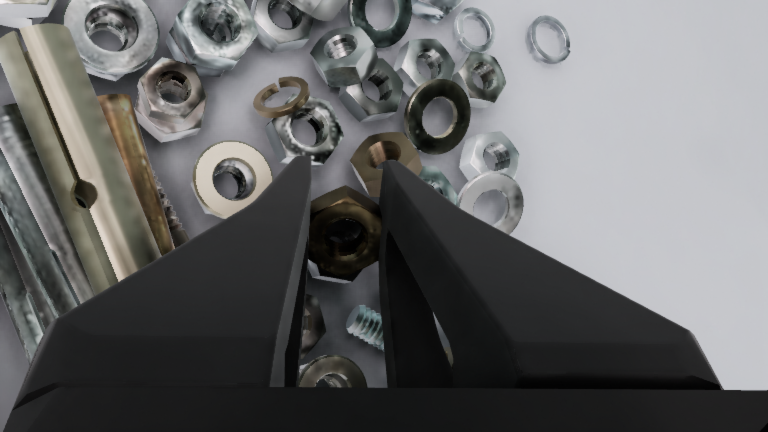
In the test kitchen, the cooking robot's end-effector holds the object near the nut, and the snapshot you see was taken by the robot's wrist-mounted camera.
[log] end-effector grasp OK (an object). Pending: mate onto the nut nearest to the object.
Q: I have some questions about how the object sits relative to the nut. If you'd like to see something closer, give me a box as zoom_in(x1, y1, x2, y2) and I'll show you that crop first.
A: zoom_in(230, 160, 410, 340)
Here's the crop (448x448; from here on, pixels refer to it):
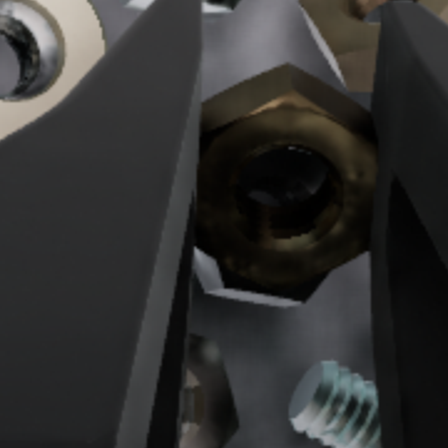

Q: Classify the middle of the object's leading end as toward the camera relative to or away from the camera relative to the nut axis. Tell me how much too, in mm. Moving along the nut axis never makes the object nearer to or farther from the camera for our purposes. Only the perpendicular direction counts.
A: Toward, 1 mm

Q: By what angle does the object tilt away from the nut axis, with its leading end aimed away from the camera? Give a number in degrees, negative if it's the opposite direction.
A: 28

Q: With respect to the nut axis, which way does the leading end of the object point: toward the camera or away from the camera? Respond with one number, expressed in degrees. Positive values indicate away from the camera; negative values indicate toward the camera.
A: 28

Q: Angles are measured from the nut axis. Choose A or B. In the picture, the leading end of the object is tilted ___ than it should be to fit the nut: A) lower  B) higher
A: B

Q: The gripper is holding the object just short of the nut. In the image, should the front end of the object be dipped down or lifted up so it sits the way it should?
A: down

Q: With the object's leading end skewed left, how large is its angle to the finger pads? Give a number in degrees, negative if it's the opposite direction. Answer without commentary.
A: 1
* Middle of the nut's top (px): (278, 220)
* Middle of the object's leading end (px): (280, 159)
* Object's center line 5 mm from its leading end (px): (283, 185)
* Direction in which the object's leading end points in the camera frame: [-0.11, -0.39, 0.91]
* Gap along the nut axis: 6 mm
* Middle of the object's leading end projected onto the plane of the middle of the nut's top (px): (253, 169)
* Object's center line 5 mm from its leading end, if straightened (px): (303, 149)
